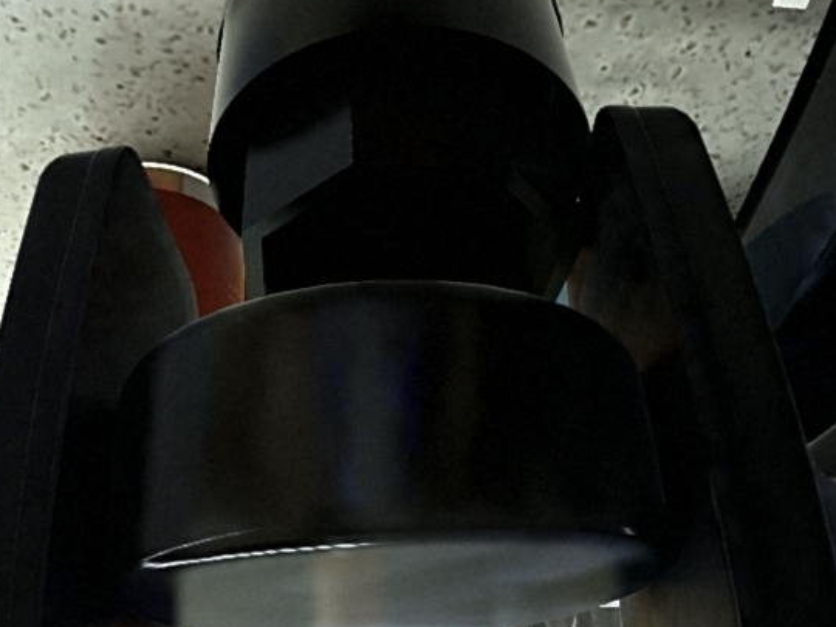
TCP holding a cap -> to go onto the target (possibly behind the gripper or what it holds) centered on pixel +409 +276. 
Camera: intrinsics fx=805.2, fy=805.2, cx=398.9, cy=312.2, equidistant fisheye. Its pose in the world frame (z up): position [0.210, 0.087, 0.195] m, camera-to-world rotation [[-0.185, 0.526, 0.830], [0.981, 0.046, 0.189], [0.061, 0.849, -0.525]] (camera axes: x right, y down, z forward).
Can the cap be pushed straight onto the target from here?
No. Shift the cap 3 mm right and 5 mm farther from the camera. Then push it straight on.
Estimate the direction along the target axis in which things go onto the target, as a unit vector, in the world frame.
[0.00, 0.00, -1.00]
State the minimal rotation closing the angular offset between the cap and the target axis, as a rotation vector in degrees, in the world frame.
[0, -1, 0]
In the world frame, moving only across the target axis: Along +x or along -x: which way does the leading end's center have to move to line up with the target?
+x
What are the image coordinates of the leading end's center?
[380, 413]
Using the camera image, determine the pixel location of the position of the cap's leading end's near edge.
[363, 270]
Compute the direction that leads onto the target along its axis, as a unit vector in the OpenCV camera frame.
[-0.06, -0.85, 0.52]
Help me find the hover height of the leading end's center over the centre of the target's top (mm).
14 mm
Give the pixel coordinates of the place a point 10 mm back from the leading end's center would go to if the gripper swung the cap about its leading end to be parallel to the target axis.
[389, 568]
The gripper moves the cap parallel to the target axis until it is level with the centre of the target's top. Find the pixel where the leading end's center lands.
[371, 241]
